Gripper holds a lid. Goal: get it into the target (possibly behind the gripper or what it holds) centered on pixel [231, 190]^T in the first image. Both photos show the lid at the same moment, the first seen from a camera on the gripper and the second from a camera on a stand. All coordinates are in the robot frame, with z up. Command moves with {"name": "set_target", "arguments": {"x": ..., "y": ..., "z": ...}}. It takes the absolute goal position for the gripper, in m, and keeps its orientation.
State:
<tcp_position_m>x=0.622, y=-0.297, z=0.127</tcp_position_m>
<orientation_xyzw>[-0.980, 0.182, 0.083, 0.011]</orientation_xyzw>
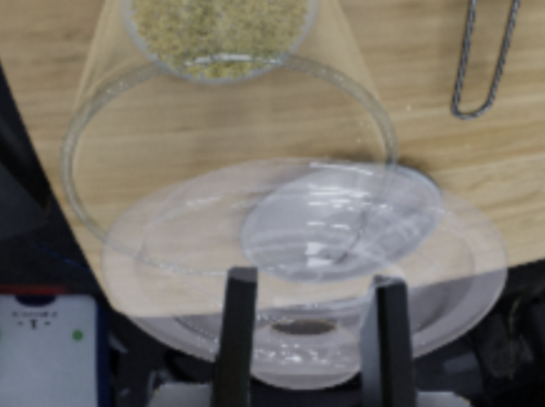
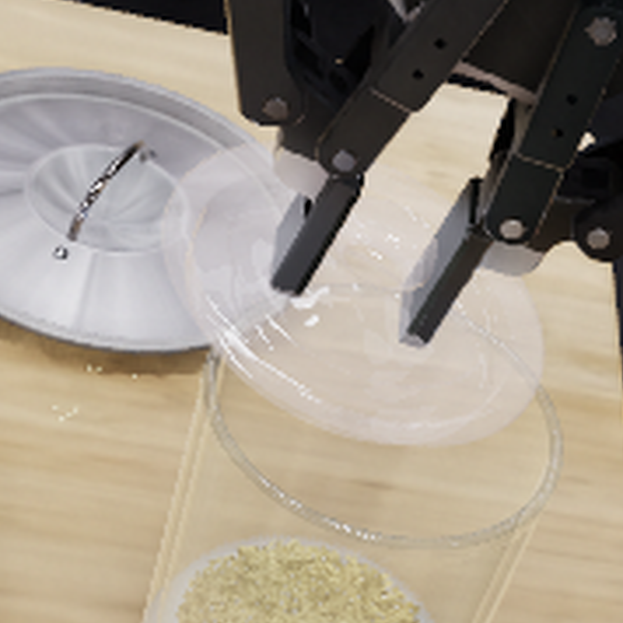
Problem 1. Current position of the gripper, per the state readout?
x=0.622, y=-0.297, z=0.127

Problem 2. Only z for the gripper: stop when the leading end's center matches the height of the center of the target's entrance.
{"name": "set_target", "arguments": {"x": 0.622, "y": -0.297, "z": 0.109}}

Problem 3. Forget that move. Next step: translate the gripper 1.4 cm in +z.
{"name": "set_target", "arguments": {"x": 0.622, "y": -0.297, "z": 0.141}}
